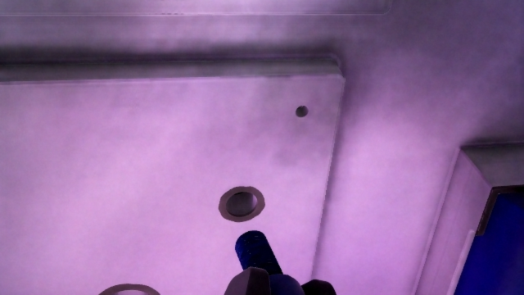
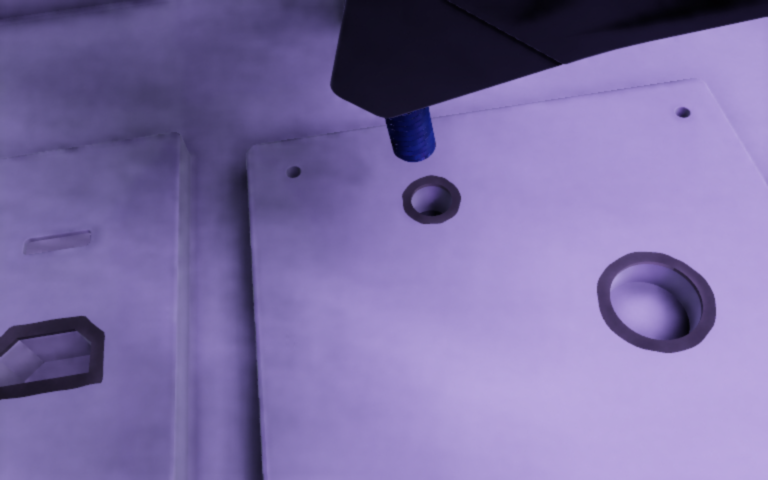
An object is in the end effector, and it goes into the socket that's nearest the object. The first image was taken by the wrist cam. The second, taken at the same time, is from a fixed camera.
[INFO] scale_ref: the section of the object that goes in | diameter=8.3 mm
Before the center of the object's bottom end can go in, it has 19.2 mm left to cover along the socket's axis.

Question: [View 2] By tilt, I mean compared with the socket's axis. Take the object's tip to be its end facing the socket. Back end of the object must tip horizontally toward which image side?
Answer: Right
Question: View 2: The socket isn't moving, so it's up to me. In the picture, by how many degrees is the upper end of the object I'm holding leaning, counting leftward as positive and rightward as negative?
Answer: 8°
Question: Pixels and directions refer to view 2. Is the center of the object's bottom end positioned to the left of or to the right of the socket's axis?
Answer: Left
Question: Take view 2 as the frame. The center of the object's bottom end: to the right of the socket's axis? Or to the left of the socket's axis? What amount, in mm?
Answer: Left, 3 mm
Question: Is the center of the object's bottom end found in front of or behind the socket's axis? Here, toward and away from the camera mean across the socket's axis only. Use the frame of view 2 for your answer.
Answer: In front
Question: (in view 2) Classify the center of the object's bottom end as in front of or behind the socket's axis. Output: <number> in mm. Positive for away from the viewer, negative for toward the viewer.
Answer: -2
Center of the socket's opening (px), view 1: (241, 204)
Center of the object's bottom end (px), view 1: (250, 242)
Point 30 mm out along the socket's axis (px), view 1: (264, 285)
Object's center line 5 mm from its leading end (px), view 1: (255, 254)
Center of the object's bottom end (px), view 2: (414, 147)
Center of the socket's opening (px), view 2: (431, 199)
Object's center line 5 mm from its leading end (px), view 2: (410, 129)
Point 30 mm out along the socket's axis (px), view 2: (432, 97)
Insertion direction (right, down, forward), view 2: [0.05, 0.56, 0.83]
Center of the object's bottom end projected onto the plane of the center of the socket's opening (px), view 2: (416, 207)
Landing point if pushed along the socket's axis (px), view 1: (236, 194)
